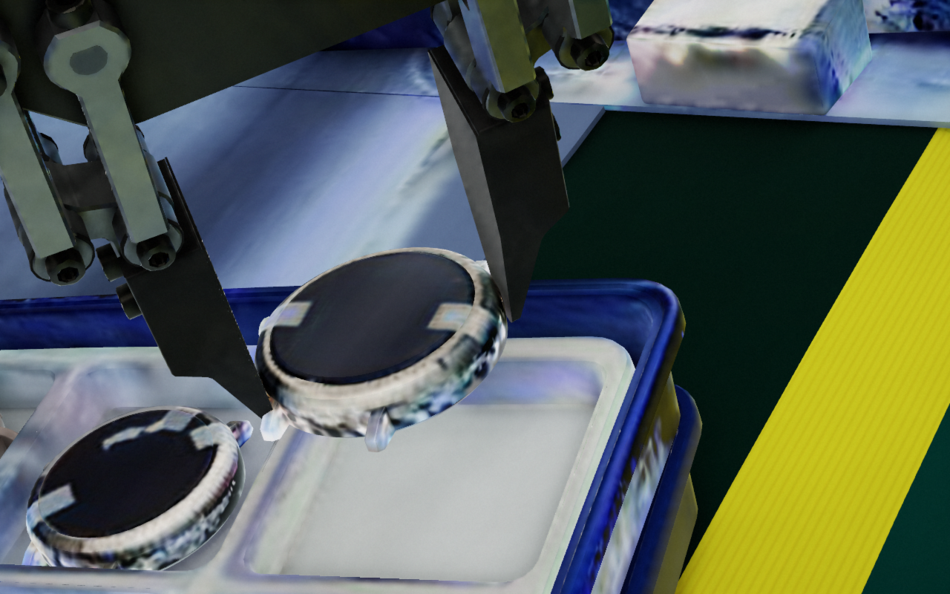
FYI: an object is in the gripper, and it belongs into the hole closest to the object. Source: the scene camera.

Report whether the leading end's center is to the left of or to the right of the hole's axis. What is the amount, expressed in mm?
0.8 mm right

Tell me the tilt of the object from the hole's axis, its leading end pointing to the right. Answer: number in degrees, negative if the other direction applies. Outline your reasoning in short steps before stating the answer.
Leading end at x=391, y=367
10 mm back along its center line: x=375, y=324
If it were straight, that would be at x=374, y=324
The difference has a component of 0.6 px to the right
At about 5.61 px/mm, that's 0.6 / 5.61 = 0.1 mm
Its top leans asin(0.1 / 10) = 1° that way, so its leading end points to the left
Final answer: -1

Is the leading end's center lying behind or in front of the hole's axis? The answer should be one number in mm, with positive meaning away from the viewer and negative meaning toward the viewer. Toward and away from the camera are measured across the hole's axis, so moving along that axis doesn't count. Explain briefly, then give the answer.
Leading end at x=391, y=367, hole at x=424, y=463
Gap along the axis ≈ 25.4 mm
Pushed straight in, it lands at x=431, y=469
Its miss has a component of 7.8 px toward the viewer
Scale that way ≈ 3.27 px/mm
Offset = 7.8 / 3.27 = 2.4 mm
Final answer: -2.4
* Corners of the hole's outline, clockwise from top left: x=338, y=366, x=612, y=359, x=529, y=581, x=227, y=573
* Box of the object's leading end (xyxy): [280, 296, 504, 444]
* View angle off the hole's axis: 52°
